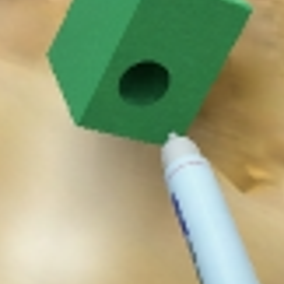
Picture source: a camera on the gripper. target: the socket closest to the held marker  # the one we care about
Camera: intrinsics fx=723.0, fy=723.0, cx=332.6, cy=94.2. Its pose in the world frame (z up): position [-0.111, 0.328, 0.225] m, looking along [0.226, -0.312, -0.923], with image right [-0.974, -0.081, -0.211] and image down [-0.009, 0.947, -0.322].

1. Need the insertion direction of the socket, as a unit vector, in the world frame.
[0.63, -0.66, -0.41]
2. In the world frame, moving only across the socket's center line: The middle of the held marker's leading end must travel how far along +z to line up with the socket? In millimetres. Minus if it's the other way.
2
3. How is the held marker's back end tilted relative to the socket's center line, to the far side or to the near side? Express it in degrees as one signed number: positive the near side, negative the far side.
-2.2
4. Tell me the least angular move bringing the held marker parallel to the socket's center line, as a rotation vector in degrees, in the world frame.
[2, -1, 6]
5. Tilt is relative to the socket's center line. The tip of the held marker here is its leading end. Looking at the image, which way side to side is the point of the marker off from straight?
Right
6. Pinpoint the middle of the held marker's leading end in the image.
(171, 133)
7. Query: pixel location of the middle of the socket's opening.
(144, 84)
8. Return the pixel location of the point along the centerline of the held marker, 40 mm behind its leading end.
(217, 254)
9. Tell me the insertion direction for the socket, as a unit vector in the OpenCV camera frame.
[-0.47, -0.49, 0.73]
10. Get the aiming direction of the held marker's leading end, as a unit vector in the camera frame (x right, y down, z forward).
[-0.39, -0.57, 0.72]
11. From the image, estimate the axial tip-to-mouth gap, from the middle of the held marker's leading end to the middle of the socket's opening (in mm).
21 mm
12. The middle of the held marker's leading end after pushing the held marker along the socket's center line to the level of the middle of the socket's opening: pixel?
(146, 90)
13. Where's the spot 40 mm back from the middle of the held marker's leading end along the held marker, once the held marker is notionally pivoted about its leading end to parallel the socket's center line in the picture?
(233, 239)
